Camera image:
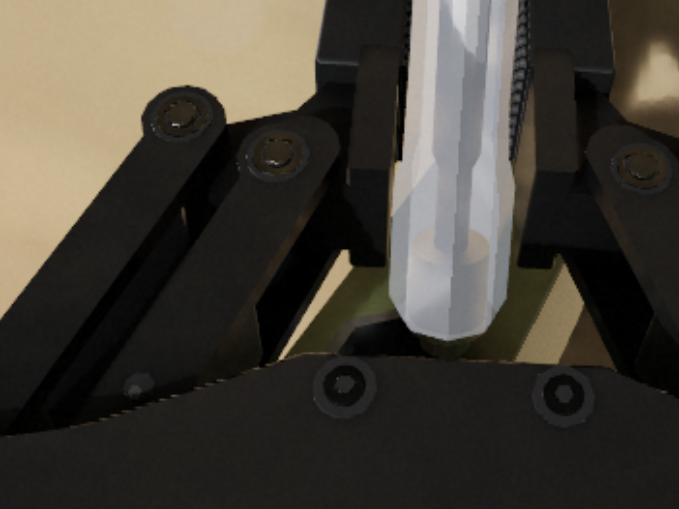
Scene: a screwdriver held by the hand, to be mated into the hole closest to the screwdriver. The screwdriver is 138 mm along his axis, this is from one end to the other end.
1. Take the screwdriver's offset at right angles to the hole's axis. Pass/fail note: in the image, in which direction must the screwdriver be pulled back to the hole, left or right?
Left
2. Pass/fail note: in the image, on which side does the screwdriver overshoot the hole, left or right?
Right
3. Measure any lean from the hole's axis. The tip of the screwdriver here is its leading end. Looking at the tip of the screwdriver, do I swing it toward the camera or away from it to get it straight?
Away
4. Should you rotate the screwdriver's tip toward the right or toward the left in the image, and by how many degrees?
Toward the left, 3°
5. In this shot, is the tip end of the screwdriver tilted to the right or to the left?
It's tilted to the right.
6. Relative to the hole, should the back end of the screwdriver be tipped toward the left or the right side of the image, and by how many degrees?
Toward the right side, 3 degrees
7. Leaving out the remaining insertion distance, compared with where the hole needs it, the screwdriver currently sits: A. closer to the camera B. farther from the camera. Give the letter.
B
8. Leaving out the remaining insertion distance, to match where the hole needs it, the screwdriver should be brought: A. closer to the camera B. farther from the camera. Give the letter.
A
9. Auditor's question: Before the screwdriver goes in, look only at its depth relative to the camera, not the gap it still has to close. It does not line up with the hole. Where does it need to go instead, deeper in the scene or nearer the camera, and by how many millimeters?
Nearer the camera, 3 mm
